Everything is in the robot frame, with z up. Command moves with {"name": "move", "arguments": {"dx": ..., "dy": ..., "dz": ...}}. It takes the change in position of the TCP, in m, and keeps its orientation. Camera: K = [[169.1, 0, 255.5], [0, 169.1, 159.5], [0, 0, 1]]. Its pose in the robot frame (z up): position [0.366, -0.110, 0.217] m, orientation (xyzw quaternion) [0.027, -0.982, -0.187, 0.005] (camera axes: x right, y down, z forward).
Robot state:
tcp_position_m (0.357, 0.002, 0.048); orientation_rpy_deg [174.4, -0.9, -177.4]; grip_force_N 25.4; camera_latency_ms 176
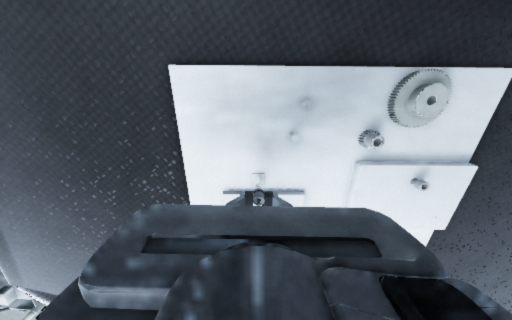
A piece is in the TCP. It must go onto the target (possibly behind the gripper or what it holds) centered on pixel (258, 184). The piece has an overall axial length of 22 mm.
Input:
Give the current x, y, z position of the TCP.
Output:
(0.357, 0.002, 0.048)

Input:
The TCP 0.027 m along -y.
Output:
{"name": "move", "arguments": {"dx": 0.000, "dy": -0.027, "dz": 0.000}}
